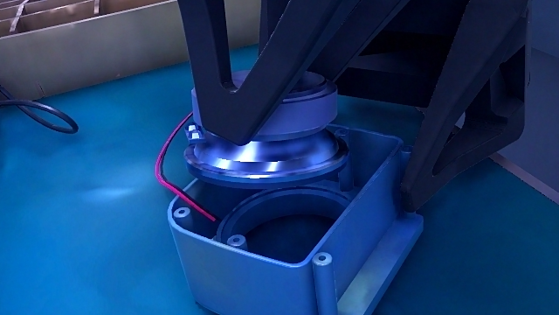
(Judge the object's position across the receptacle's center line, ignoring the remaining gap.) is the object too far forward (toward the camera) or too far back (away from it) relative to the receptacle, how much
too far forward, 8 mm

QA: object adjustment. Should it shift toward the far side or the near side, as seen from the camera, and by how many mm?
Far side, 8 mm

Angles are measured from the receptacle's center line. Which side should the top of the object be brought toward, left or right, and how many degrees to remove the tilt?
Left, 6°

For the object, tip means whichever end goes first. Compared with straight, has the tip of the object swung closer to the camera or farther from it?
closer

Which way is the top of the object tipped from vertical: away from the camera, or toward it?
away

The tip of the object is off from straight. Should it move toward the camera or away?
away

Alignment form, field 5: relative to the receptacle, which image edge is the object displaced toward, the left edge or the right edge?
Left edge
